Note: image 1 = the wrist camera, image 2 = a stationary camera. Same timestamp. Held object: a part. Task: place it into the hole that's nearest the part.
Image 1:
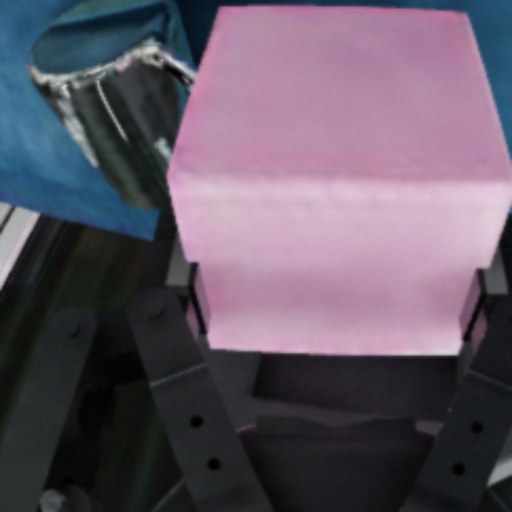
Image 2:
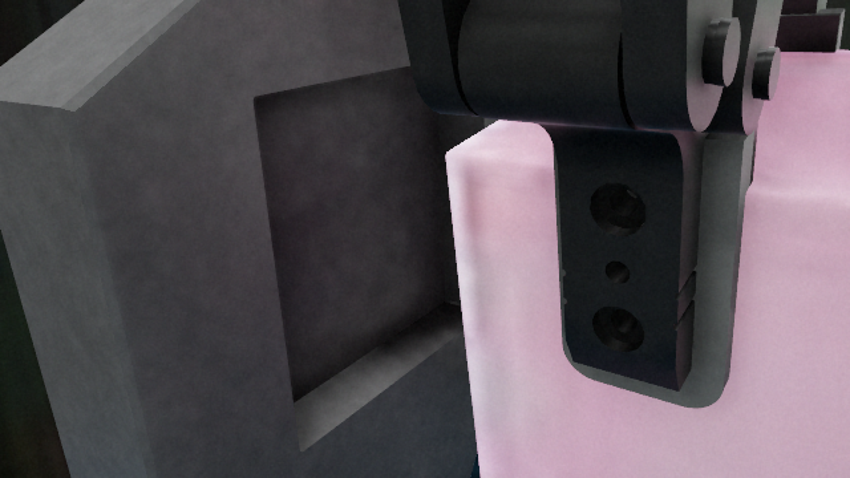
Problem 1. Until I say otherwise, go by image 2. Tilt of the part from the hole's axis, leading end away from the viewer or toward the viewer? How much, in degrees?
0°

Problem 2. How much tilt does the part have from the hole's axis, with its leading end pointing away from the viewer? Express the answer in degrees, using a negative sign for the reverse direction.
0

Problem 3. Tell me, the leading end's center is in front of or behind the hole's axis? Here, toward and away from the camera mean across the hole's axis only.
Behind

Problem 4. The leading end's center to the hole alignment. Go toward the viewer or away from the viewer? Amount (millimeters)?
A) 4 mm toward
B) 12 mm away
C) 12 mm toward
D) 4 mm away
C

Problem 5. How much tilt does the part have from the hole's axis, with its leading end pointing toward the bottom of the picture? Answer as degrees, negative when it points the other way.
0

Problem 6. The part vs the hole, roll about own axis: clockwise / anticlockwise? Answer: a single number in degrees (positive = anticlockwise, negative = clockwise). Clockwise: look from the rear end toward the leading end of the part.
7

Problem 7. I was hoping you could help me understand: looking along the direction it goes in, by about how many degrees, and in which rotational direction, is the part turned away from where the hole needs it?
7° counterclockwise

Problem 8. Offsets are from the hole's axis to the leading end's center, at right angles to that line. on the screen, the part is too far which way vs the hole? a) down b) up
b

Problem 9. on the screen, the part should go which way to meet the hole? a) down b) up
a
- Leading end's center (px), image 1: x=335, y=258
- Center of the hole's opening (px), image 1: x=364, y=321
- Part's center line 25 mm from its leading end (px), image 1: x=338, y=204
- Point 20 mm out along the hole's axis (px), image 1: x=369, y=289
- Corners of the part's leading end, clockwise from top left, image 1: x=236, y=177, x=436, y=183, x=458, y=356, x=210, y=350
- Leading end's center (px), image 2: x=554, y=252
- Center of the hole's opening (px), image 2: x=400, y=232
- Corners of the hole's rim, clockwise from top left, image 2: x=251, y=96, x=483, y=51, x=487, y=312, x=300, y=453
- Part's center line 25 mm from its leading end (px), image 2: x=678, y=278
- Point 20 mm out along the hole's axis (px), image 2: x=479, y=249
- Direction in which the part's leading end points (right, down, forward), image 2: [-0.81, -0.18, 0.56]
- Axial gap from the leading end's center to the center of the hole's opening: 31 mm
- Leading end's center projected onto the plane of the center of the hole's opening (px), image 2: x=431, y=228
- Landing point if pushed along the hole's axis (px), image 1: x=333, y=311
